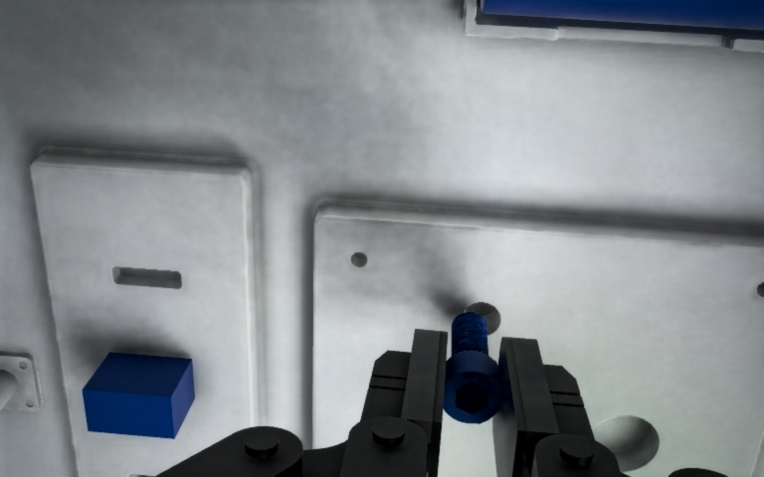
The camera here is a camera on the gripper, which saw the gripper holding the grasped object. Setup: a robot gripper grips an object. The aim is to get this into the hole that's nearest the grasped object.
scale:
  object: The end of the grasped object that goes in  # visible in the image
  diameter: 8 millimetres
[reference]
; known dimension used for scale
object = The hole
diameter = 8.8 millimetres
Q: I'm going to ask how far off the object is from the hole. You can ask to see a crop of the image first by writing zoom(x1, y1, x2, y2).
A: zoom(400, 290, 540, 430)
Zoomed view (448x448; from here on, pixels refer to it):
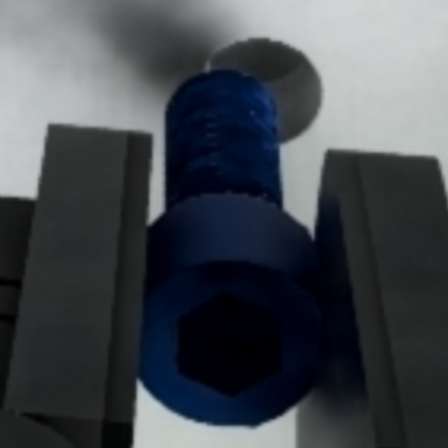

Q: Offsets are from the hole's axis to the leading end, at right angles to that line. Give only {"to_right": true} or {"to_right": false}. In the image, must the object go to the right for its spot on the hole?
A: {"to_right": true}

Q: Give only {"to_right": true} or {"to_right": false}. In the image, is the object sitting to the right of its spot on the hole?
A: {"to_right": false}

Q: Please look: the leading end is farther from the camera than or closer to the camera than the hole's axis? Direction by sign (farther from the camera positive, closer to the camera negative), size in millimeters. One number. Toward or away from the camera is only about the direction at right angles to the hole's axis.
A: -0.3

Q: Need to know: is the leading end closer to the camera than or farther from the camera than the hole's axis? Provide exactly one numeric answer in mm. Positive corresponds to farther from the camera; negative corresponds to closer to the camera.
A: -0.3

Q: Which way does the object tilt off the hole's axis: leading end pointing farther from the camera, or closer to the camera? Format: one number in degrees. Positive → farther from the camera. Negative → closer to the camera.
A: 1
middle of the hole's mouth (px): (259, 94)
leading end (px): (220, 117)
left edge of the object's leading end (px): (163, 119)
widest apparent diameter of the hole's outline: 123 px
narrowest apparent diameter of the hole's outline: 103 px
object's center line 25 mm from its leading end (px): (227, 316)
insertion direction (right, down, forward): [0.09, -0.41, 0.91]
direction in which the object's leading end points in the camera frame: [0.08, -0.40, 0.91]
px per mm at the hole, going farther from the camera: 11.9
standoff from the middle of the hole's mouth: 3.8 mm
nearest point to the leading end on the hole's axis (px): (260, 120)
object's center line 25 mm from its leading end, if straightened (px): (224, 322)
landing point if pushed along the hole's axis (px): (220, 91)
